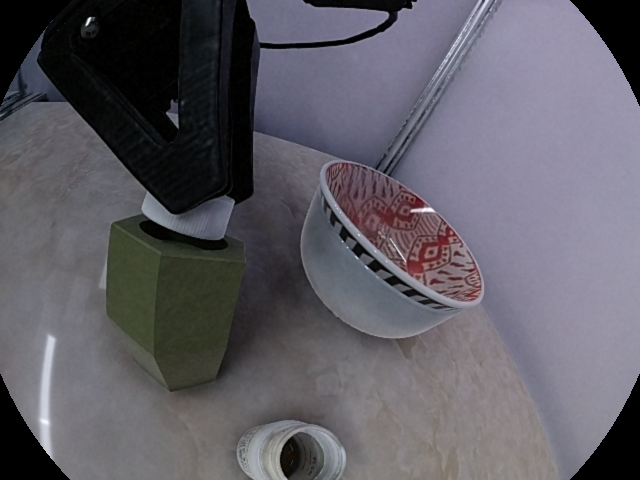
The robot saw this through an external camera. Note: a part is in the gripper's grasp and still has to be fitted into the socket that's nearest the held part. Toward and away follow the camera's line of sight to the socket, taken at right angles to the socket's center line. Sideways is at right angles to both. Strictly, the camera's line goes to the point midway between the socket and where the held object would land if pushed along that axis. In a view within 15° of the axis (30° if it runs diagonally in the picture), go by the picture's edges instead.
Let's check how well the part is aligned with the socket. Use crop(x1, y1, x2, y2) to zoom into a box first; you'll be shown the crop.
crop(90, 130, 270, 310)
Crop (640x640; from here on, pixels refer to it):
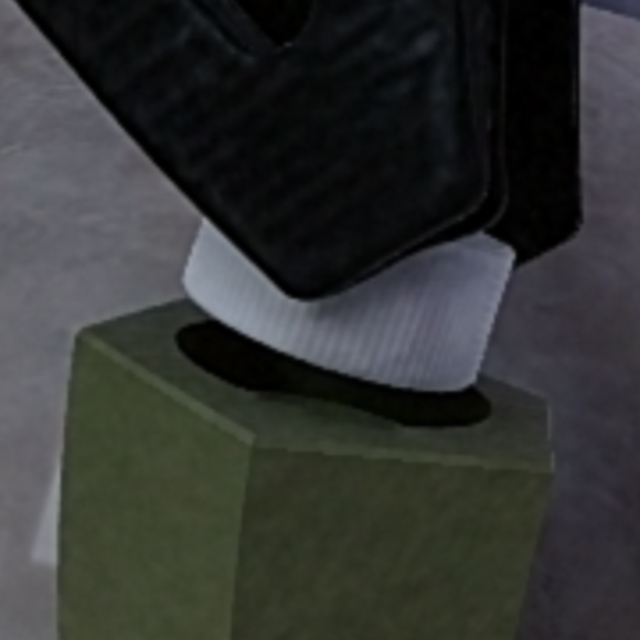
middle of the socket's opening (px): (335, 368)
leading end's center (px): (329, 327)
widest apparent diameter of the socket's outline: 325 px
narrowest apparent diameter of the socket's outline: 79 px
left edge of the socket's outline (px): (179, 330)
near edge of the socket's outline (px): (327, 414)
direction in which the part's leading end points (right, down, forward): [-0.40, 0.91, 0.07]
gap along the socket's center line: 3.6 mm
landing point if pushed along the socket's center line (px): (319, 369)
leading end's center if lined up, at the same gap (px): (344, 326)
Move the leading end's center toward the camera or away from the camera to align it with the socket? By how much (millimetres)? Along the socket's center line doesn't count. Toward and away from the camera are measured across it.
away, 1.9 mm
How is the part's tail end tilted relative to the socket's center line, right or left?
right
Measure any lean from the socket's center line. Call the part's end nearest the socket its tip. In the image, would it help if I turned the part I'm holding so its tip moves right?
Yes
